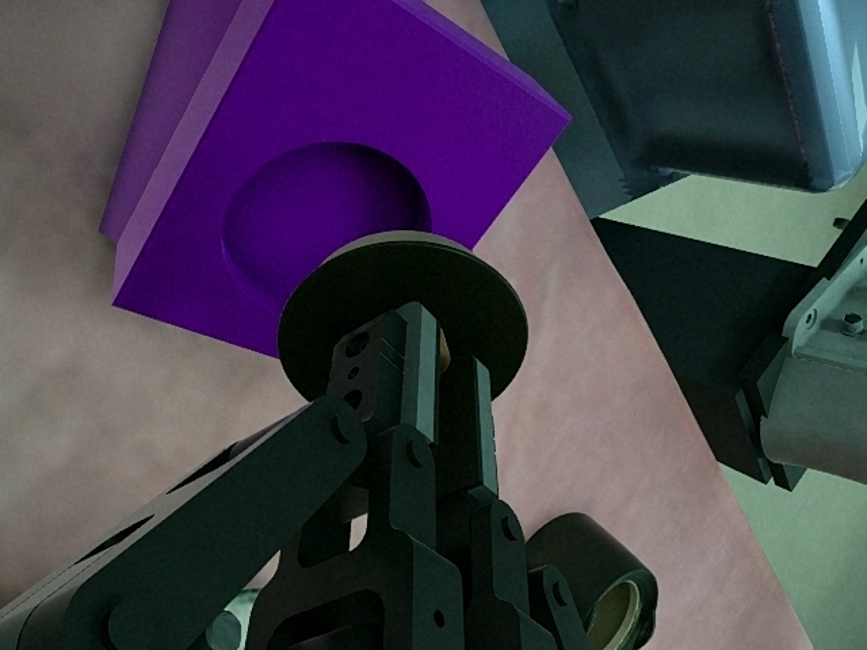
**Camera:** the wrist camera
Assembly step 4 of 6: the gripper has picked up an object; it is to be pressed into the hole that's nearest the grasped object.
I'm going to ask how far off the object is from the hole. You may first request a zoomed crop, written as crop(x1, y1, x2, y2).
crop(150, 20, 590, 460)
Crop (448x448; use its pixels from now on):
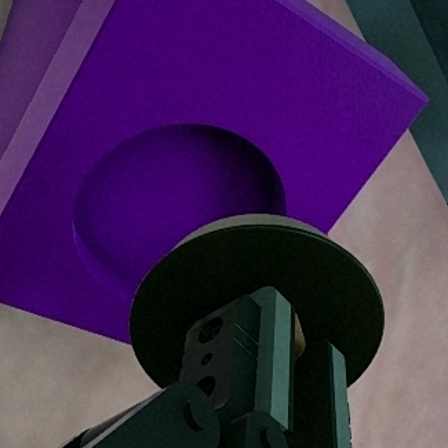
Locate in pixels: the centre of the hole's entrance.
(183, 223)
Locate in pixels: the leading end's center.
(256, 297)
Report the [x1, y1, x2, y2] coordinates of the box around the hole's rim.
[72, 123, 285, 308]
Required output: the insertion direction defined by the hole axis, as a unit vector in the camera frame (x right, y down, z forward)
[-0.27, -0.61, 0.74]
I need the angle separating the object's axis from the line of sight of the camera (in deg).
39°
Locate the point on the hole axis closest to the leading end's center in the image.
(209, 306)
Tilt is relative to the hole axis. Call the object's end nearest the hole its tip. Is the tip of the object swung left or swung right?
It's swung right.
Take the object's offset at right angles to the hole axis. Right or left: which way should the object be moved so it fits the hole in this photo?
left
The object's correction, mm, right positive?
-11.6 mm
